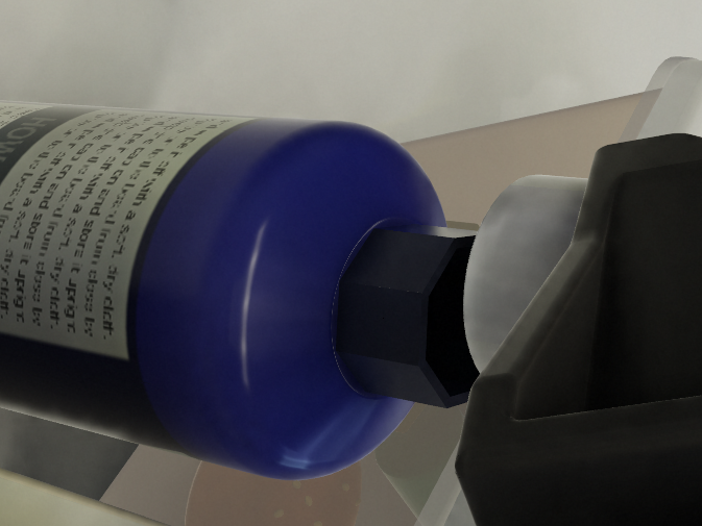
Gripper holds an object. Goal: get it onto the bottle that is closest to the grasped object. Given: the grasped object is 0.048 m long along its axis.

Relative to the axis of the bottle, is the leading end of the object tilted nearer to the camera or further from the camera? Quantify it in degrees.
0 degrees
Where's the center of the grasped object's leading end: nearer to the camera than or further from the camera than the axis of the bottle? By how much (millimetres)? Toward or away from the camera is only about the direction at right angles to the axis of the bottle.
3 mm further
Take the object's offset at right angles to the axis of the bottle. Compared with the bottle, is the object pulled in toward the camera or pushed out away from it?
Pushed out
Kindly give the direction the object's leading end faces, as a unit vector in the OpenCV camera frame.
[-0.85, -0.02, 0.52]
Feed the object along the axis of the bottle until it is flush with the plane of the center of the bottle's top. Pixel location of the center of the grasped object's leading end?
(491, 277)
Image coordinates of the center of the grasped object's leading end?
(524, 282)
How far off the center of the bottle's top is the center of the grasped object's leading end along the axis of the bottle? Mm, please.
5 mm
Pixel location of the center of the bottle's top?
(471, 319)
